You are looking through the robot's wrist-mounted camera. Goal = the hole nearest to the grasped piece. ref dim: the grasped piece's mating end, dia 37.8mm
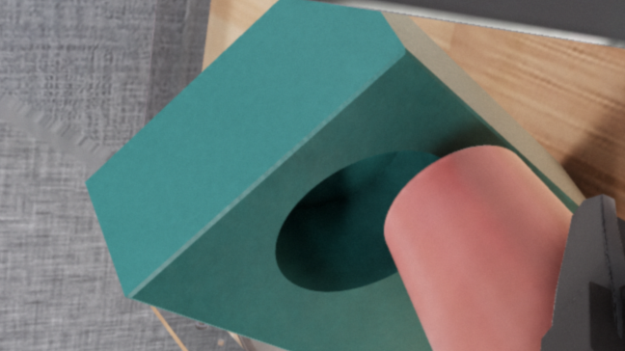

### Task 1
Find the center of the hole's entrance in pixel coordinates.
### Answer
(371, 225)

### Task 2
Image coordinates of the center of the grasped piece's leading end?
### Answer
(455, 204)

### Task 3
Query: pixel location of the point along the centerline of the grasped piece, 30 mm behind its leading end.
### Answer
(526, 312)

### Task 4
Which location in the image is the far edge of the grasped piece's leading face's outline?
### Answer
(474, 241)

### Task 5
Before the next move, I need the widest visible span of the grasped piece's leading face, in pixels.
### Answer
159 px

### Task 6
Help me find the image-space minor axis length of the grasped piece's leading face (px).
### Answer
90 px

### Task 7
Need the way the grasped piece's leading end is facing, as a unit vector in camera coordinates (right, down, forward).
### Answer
[-0.46, -0.71, 0.53]

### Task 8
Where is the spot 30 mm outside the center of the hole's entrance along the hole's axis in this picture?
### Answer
(431, 332)

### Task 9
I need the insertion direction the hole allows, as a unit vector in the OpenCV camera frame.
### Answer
[-0.45, -0.73, 0.52]

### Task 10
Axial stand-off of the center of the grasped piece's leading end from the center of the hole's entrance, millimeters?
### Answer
9.6 mm

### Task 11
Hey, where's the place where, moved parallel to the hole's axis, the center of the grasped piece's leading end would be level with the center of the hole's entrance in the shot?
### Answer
(434, 172)

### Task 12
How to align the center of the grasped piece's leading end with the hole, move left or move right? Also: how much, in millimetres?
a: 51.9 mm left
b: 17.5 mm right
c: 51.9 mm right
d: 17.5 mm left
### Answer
d

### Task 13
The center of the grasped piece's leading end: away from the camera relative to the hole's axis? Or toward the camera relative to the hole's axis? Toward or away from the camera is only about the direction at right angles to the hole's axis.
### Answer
Toward

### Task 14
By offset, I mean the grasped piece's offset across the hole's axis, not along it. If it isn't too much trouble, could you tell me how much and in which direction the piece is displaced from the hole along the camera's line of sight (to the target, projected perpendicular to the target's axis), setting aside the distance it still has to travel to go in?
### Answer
4.9 mm toward the camera

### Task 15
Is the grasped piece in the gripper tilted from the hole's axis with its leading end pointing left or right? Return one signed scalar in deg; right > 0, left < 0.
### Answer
-0.7

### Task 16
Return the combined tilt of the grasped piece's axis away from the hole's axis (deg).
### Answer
1.0°
